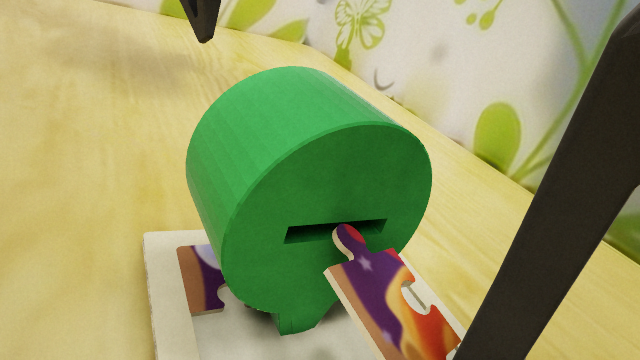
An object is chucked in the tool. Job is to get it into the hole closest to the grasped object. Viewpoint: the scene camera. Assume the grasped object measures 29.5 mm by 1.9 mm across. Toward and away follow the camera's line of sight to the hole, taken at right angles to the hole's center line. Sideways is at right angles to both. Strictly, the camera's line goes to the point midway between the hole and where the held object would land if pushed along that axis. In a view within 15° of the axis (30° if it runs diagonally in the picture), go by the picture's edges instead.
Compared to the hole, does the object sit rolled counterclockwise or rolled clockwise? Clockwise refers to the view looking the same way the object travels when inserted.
Clockwise
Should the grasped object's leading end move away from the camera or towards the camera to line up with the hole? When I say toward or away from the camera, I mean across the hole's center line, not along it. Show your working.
Leading end at (339, 226), hole at (339, 230)
Gap along the axis ≈ 1.5 mm
Pushed straight in, it lands at (336, 222)
Its miss has a component of 7.6 px towards the camera
Scale that way ≈ 2.26 px/mm
Offset = 7.6 / 2.26 = 3.4 mm
Answer: Away
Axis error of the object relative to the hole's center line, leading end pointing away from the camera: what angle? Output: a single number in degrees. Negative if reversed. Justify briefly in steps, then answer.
If it were straight, the object would be seen about 52° from end-on
It's seen about 72° from end-on
Its tail end leans 72 - 52 = 20° away from the camera, so its leading end points towards the camera
Answer: -20
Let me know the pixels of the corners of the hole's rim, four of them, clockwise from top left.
(288, 226), (387, 218), (380, 233), (282, 244)
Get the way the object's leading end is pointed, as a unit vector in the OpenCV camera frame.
[-0.52, -0.74, 0.42]
